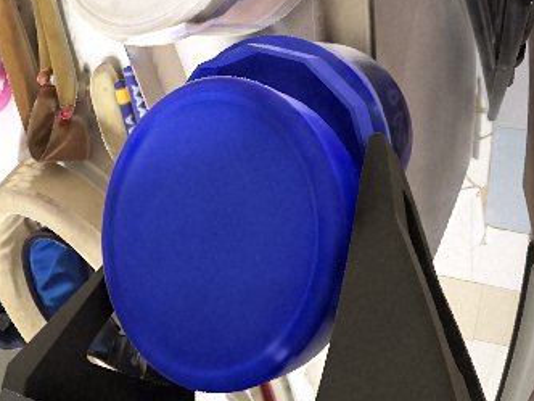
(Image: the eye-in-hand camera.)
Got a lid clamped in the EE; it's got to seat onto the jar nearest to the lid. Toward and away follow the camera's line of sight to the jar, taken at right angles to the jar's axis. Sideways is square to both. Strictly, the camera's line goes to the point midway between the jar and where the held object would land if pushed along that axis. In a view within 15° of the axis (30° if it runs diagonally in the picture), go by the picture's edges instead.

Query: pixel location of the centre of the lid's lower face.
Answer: (229, 235)

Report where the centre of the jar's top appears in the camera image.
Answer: (254, 165)

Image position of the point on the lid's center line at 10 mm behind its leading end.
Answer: (203, 234)

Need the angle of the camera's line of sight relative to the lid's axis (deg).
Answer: 38

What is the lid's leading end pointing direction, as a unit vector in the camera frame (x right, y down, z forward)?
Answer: [0.71, 0.04, 0.71]

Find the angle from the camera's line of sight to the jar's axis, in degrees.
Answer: 33

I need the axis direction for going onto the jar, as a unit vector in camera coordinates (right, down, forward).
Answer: [0.63, -0.32, 0.71]

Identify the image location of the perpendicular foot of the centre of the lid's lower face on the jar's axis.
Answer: (212, 183)

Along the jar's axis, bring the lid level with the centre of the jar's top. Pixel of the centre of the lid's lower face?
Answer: (269, 210)

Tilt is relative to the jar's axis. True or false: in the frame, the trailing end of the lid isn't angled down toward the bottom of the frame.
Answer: True

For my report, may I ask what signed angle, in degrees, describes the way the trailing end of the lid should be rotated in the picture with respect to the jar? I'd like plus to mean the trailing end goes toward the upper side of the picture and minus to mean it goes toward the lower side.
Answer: -20°

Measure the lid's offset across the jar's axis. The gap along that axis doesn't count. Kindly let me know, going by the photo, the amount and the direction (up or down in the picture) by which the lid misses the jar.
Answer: Down, 14 mm

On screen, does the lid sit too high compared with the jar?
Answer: No

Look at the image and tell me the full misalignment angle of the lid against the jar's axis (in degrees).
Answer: 21
